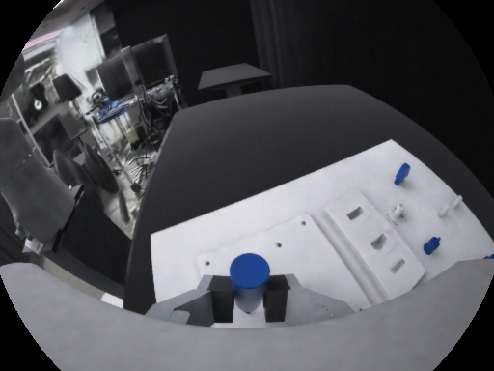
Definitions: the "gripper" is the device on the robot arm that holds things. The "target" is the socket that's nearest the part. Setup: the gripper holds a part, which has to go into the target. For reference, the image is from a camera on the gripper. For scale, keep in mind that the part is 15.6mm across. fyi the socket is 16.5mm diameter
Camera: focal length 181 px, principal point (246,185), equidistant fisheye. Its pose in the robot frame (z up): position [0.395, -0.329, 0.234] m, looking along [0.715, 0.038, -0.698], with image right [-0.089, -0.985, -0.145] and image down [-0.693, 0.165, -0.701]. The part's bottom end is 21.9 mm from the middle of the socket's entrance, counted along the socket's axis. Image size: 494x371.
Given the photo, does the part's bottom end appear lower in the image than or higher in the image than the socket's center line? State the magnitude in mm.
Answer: 0 mm

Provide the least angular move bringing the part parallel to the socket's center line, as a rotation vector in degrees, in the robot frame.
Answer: [-9, -4, 0]

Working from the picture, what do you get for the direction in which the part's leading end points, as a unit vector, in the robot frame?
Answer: [-0.08, 0.16, -0.98]

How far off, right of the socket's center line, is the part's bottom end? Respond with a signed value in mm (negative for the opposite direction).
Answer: 0

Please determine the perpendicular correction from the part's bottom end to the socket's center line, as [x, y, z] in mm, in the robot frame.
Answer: [0.5, 0.0, 0.0]

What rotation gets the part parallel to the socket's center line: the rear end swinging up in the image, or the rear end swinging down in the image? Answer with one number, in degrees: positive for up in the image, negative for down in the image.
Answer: -5
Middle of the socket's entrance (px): (252,303)
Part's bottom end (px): (248,300)
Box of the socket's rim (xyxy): [240, 293, 263, 314]
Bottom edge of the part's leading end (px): (248,312)
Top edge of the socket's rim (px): (252,293)
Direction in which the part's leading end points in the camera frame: [-0.01, 0.77, 0.64]
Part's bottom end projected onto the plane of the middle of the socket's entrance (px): (252,304)
